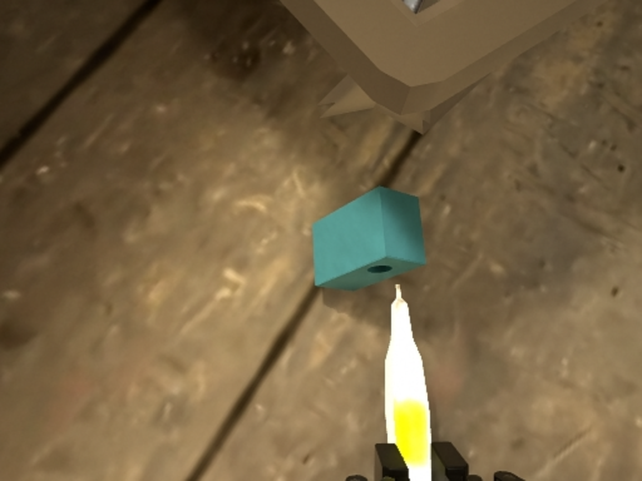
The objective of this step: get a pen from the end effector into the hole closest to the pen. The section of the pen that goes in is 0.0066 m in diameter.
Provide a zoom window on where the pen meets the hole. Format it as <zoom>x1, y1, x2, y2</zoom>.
<zoom>310, 230, 440, 360</zoom>
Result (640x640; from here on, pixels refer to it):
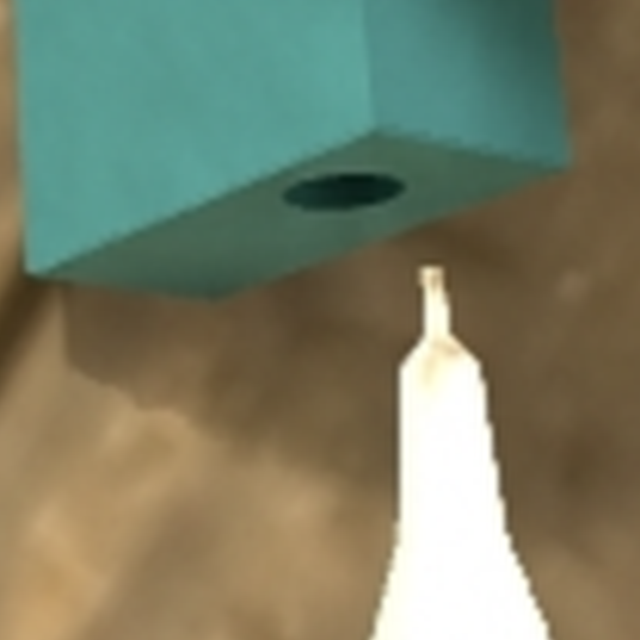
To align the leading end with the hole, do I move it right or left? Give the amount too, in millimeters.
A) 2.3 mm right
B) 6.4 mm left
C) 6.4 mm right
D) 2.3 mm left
B
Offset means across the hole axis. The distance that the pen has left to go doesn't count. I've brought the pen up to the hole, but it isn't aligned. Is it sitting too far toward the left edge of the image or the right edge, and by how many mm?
The right edge, 6.4 mm
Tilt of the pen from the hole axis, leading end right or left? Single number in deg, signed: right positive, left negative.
1
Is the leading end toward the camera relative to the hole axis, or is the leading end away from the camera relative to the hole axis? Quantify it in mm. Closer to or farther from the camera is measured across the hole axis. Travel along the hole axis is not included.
away, 4.2 mm
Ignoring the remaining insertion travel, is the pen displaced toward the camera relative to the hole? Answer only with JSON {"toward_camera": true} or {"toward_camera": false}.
{"toward_camera": false}
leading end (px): (432, 269)
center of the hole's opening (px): (343, 192)
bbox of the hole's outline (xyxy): [281, 173, 405, 210]
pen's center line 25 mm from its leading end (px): (456, 592)
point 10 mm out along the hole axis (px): (353, 317)
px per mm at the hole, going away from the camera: 3.7
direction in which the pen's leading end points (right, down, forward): [-0.03, -0.94, 0.33]
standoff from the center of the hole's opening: 5.6 mm
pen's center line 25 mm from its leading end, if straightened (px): (463, 592)
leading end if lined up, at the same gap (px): (349, 262)
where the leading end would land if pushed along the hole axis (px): (425, 200)
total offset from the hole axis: 7.6 mm
